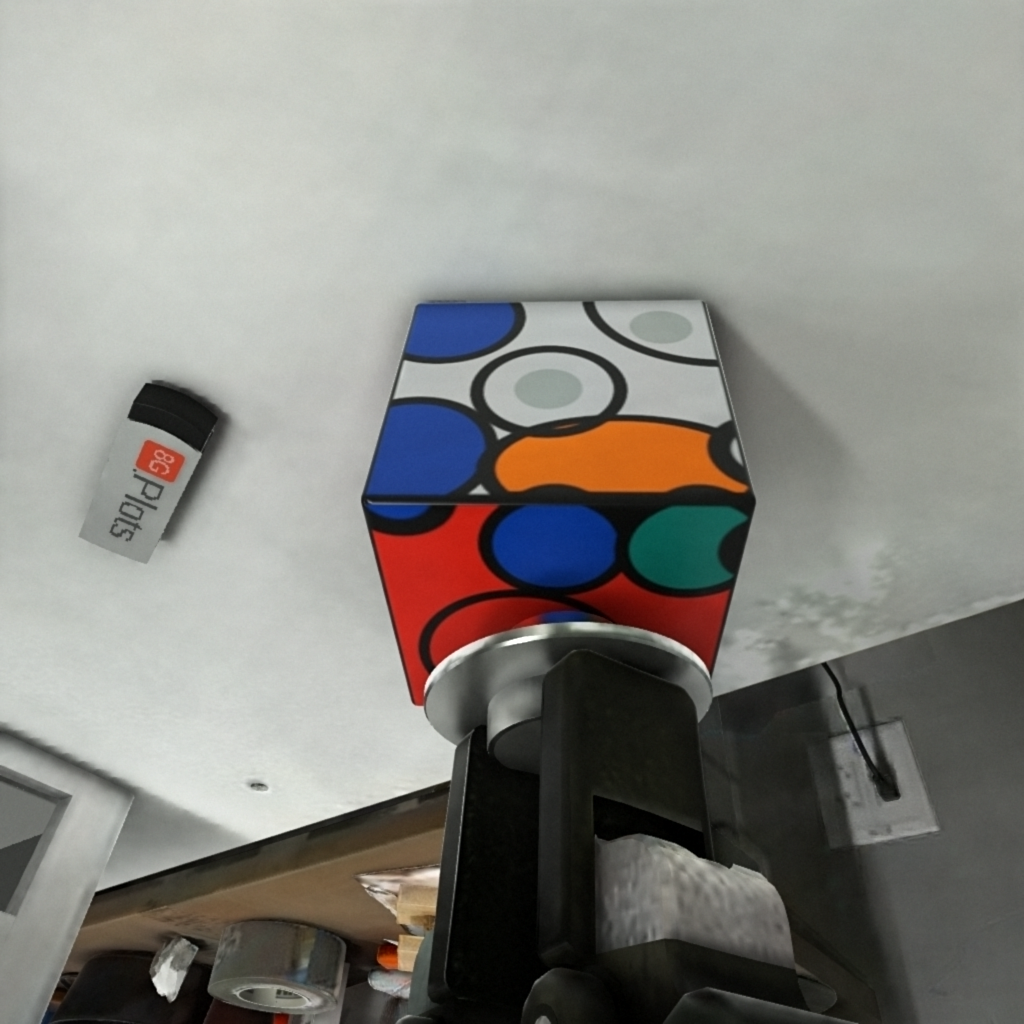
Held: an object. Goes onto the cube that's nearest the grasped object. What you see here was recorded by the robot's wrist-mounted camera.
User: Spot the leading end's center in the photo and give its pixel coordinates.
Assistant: (563, 643)

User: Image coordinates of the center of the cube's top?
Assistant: (555, 623)

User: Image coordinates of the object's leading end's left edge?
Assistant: (502, 645)

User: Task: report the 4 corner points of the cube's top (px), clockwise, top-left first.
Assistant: (356, 499), (760, 501), (704, 716), (410, 708)

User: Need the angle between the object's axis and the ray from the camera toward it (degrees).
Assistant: 59

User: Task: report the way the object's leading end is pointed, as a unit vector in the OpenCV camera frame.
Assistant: [-0.01, -0.76, 0.65]

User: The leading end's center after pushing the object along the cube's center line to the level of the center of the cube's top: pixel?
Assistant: (563, 626)

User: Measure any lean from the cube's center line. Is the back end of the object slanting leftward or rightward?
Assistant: It slants rightward.

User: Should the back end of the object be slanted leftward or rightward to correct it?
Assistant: It should be slanted leftward.

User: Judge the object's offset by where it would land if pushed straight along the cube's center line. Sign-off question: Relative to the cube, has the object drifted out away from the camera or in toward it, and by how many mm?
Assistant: Out away from the camera, 0.9 mm

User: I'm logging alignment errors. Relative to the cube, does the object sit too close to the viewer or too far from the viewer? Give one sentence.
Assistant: It sits too far from the viewer.

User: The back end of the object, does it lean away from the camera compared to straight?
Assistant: Yes

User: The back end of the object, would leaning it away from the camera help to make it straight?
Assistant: No
